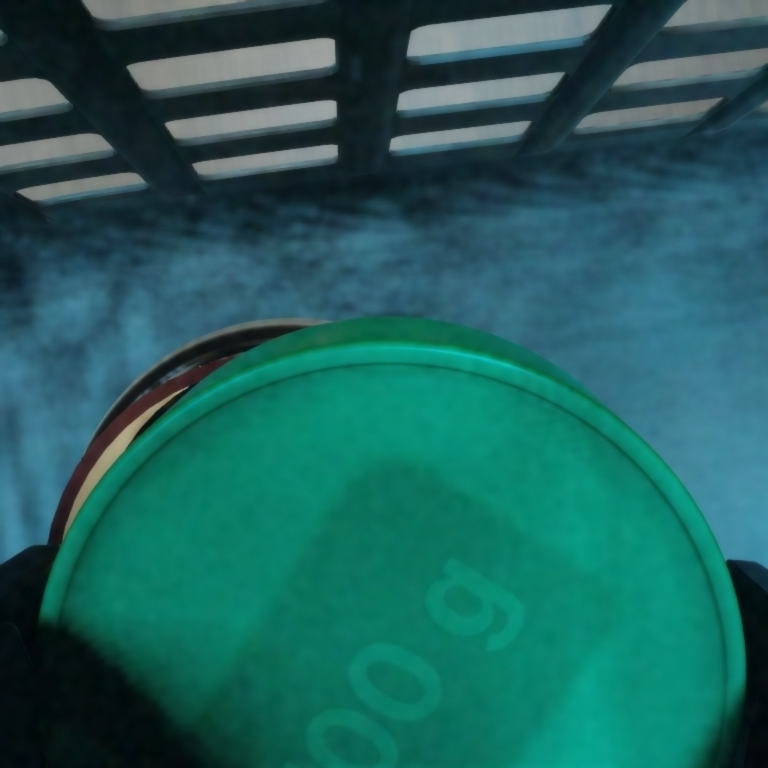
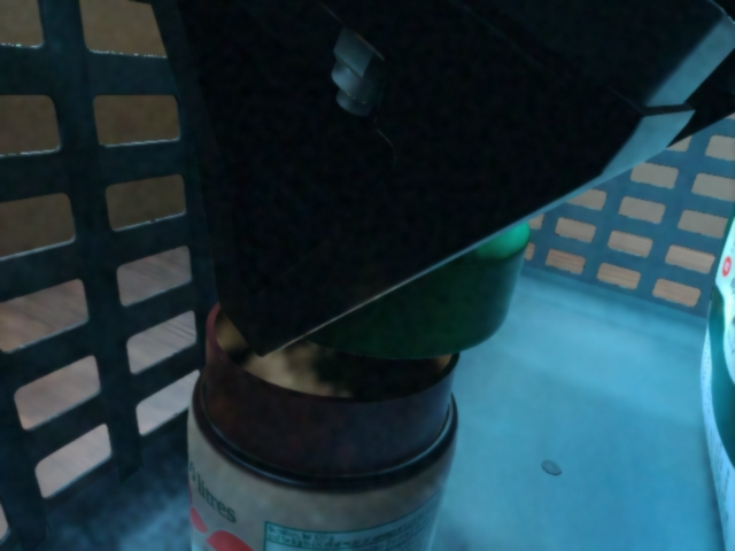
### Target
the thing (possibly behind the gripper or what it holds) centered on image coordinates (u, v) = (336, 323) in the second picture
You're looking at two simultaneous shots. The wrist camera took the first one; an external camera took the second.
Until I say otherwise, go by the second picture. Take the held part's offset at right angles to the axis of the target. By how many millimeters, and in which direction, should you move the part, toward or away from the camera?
10.2 mm toward the camera
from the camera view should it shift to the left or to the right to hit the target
to the left
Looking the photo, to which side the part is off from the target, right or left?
Right
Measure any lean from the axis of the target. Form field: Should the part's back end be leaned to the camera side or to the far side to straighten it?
The back end should be leaned 6° to the far side.
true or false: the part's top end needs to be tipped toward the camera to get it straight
false
